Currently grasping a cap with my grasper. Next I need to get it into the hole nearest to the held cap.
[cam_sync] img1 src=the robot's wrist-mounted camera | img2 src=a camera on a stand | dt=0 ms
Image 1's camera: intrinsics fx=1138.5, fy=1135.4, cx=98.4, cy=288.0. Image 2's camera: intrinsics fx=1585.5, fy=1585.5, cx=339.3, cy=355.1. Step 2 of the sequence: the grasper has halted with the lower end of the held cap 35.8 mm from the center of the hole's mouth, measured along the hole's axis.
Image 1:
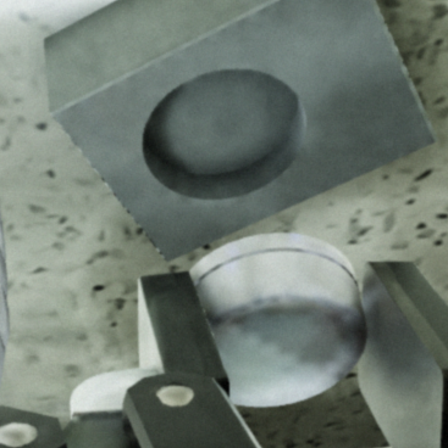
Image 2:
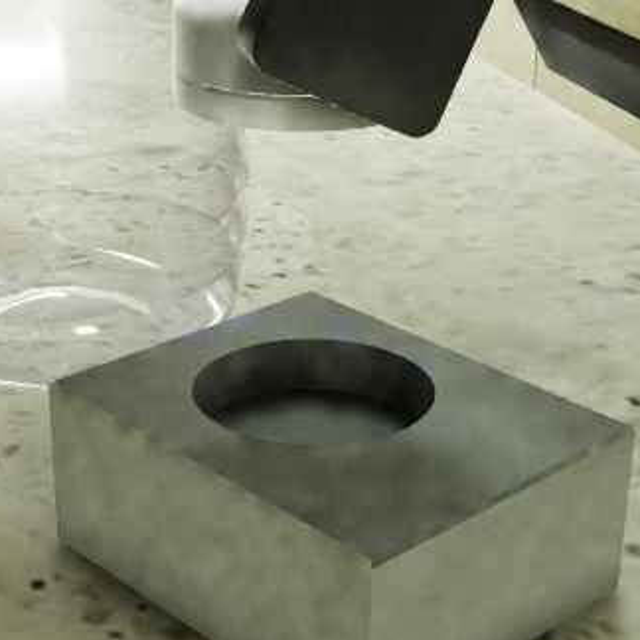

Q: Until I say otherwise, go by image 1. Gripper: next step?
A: Move the cap 2 mm toward the camera. Then push it straight in.
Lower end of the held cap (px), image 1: (264, 296)
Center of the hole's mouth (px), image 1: (224, 137)
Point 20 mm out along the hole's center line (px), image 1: (243, 216)
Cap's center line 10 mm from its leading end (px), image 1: (276, 345)
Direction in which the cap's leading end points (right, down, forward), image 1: [-0.08, -0.73, 0.68]
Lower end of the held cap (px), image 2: (303, 100)
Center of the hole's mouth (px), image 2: (313, 388)
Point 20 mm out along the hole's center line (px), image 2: (316, 232)
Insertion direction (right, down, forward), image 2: [-0.02, 0.91, 0.42]
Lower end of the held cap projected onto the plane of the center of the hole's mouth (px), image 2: (299, 392)
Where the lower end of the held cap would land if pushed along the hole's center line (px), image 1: (227, 146)
